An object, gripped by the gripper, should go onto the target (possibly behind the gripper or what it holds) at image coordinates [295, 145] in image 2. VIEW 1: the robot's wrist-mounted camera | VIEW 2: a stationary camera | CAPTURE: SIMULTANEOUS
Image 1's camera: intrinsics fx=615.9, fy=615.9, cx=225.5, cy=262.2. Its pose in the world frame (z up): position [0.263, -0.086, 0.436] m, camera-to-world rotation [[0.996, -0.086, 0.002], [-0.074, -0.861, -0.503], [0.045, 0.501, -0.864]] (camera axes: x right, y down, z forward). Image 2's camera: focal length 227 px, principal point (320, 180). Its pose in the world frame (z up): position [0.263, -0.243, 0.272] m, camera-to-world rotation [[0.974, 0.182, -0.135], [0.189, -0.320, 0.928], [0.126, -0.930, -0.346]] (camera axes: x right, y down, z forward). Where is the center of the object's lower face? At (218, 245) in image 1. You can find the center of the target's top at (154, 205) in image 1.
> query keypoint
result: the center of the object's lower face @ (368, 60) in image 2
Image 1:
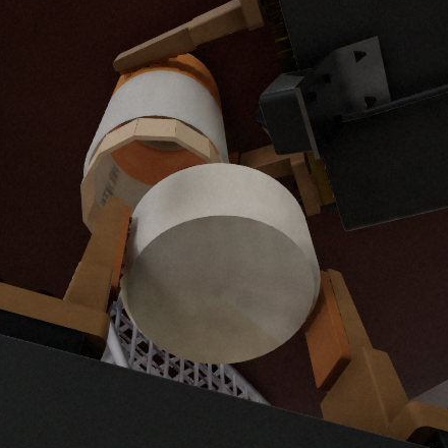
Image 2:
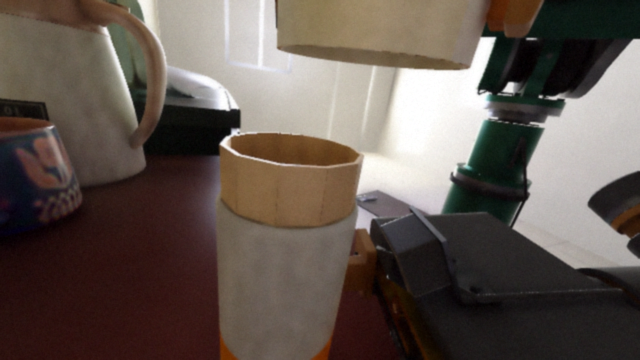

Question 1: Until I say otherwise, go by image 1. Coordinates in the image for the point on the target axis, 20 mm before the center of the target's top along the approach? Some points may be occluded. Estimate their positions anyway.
(150, 234)

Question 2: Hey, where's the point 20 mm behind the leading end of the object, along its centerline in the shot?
(220, 288)

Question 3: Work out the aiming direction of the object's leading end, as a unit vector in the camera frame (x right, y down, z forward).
[-0.04, -0.57, 0.82]

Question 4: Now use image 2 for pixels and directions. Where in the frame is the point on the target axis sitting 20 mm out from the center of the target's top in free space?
(300, 83)

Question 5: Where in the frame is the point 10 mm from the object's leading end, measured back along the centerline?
(375, 18)

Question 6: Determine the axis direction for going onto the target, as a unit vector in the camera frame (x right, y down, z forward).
[-0.13, 0.93, 0.35]

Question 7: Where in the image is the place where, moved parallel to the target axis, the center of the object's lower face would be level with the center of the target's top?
(350, 155)

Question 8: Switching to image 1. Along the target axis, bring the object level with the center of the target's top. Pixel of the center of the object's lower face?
(215, 203)

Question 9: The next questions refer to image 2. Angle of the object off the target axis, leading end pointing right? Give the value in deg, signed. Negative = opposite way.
+1

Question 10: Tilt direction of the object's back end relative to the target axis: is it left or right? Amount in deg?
Left, 1°

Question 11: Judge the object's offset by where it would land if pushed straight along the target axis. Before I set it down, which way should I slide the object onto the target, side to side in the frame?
Left

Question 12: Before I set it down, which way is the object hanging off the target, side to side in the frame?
Right

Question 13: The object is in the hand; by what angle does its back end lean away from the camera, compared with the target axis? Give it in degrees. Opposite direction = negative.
-5

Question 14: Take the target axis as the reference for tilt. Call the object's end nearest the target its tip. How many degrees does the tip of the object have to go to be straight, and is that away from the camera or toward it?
5°, toward the camera

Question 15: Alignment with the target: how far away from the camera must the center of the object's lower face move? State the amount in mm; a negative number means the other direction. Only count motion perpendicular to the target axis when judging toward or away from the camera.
+4

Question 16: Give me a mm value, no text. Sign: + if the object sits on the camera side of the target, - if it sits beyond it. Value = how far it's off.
4
